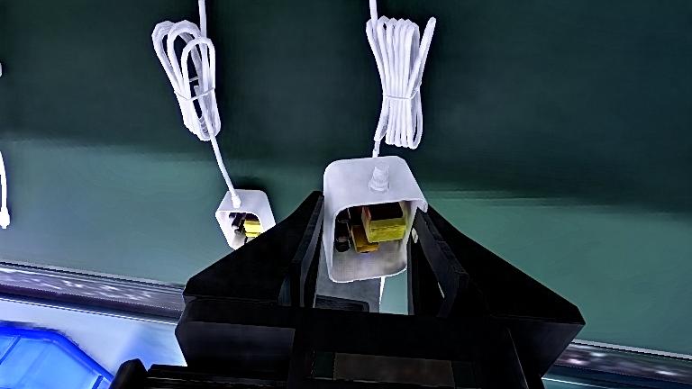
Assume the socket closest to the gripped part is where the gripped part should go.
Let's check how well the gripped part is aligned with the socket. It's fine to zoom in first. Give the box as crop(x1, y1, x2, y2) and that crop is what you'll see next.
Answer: crop(220, 10, 550, 340)
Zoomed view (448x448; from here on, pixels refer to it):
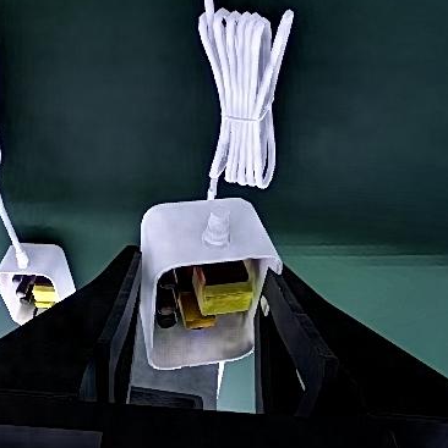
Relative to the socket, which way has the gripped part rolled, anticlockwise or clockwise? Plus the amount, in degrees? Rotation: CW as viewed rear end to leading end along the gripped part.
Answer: 18° anticlockwise
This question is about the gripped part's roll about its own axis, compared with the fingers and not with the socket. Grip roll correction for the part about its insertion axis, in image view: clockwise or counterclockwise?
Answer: clockwise
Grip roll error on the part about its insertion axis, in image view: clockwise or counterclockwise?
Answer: counterclockwise
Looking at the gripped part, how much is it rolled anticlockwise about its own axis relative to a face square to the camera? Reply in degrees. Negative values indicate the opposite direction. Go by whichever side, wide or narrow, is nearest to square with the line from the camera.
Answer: 21
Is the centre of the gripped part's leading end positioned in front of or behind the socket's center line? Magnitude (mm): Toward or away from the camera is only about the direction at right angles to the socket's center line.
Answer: 0.2 mm in front
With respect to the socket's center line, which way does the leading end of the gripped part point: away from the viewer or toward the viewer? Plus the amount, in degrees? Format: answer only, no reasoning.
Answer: 2° away
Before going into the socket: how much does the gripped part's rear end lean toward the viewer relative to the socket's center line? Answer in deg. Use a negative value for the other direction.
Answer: 2
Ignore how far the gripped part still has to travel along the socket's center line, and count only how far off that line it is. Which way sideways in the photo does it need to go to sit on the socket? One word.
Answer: left
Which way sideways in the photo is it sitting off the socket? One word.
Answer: right
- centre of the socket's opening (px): (151, 422)
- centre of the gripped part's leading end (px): (193, 333)
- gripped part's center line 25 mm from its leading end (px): (201, 284)
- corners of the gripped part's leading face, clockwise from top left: (144, 310), (225, 300), (245, 359), (157, 371)
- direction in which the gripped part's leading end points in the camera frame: [-0.07, 0.70, 0.71]
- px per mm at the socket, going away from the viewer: 2.3
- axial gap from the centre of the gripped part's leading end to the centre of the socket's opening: 63.4 mm
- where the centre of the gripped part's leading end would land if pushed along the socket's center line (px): (177, 426)
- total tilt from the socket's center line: 2°
